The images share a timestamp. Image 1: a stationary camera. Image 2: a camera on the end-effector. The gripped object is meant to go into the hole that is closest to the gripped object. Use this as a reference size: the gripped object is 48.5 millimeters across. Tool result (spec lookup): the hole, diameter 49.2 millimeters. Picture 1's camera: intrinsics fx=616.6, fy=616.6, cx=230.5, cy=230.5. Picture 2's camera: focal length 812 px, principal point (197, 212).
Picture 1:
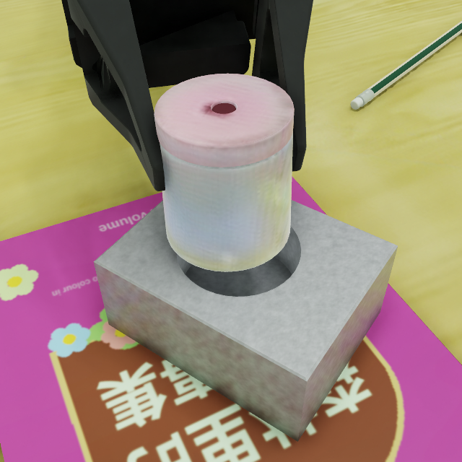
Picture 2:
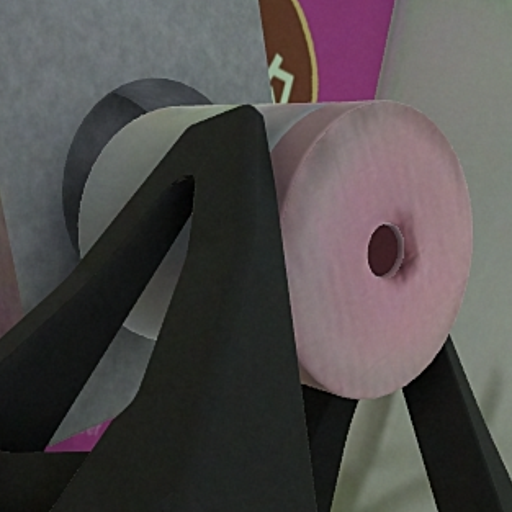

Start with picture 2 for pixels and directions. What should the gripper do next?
Swing the gripped object's tail end 3 deg toward the top of the picture, pivoting on its leading end. Move the gripped object 6 mm toward the top of the picture. Then push it straight in.
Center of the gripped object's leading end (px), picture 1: (228, 229)
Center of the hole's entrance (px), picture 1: (238, 247)
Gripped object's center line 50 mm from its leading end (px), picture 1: (224, 120)
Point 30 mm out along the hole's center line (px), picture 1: (238, 190)
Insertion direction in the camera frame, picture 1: [0.01, 0.71, 0.71]
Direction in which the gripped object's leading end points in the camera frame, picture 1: [0.02, 0.74, 0.67]
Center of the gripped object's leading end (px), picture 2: (176, 223)
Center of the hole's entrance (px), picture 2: (163, 193)
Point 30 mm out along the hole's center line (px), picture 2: (259, 193)
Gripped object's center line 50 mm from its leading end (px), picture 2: (360, 247)
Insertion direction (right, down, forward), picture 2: [-0.63, -0.02, 0.78]
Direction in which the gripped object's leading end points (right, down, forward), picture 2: [-0.61, -0.07, 0.79]
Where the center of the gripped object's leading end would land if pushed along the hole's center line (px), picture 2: (161, 222)
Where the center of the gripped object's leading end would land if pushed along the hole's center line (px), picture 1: (228, 239)
